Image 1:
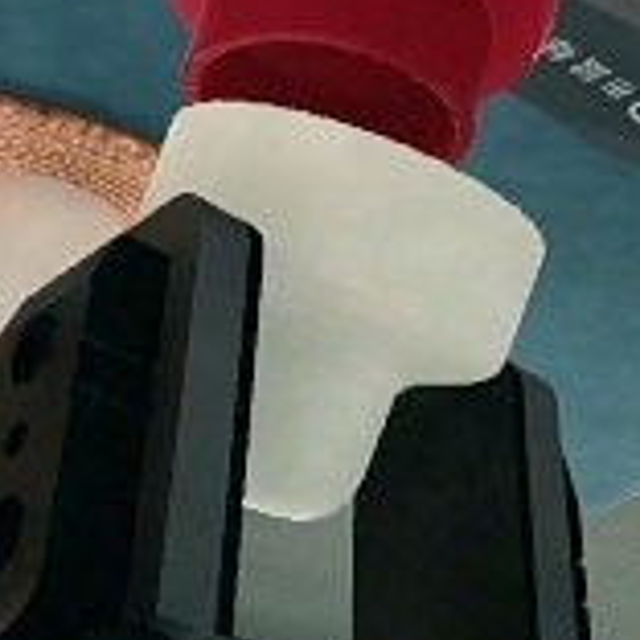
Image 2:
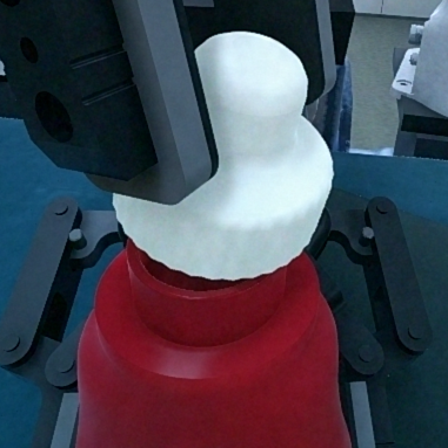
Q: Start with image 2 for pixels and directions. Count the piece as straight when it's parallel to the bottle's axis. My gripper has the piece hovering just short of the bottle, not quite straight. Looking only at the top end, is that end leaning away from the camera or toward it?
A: Toward the camera.
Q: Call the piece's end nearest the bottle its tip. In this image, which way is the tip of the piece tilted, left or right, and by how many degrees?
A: Left, 11 degrees
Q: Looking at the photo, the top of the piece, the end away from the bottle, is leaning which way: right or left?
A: right
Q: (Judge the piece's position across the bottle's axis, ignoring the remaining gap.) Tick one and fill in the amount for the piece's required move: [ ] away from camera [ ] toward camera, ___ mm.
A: Toward camera, 4.5 mm
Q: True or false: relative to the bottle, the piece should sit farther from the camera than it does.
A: False
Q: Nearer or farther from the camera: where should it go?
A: nearer
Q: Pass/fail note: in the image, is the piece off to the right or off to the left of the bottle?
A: Off to the right
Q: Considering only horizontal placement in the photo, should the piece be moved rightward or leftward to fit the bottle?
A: It should be moved leftward.
